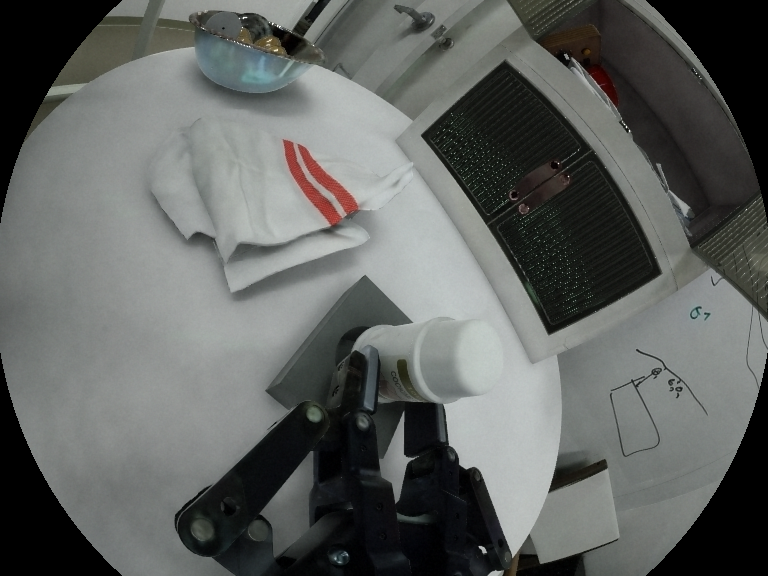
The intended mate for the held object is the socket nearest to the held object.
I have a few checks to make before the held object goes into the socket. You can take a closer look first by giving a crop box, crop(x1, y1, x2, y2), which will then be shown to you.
crop(300, 240, 520, 460)
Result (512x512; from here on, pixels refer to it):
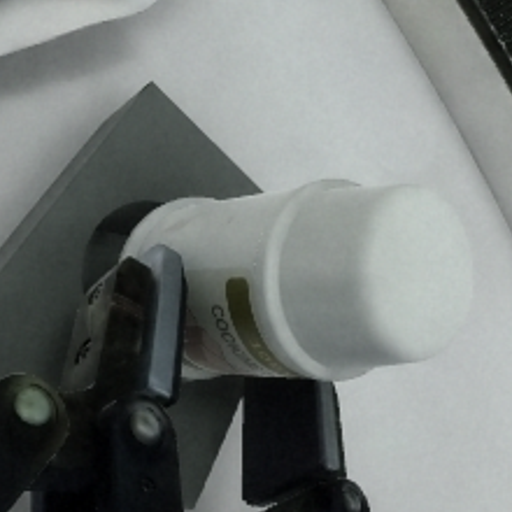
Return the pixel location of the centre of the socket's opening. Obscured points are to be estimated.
(166, 289)
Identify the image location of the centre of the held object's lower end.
(196, 288)
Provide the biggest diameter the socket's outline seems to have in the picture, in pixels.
188
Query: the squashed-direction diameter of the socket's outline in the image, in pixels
148
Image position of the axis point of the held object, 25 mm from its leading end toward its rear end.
(259, 283)
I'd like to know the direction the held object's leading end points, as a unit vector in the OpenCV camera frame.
[-0.53, 0.27, 0.81]
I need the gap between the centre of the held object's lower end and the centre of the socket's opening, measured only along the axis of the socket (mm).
9.9
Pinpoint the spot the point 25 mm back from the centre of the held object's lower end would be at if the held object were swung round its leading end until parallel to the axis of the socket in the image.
(267, 258)
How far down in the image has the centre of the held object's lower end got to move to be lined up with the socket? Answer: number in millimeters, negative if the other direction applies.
-2.6
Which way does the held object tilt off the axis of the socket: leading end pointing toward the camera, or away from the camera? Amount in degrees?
11.2° away
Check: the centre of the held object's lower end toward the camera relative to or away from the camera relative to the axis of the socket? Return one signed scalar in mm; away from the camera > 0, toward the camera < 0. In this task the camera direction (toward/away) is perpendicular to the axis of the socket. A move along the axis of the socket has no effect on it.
0.9
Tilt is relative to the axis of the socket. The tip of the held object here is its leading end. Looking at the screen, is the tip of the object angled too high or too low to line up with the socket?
Too high
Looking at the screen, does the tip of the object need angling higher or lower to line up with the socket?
Lower
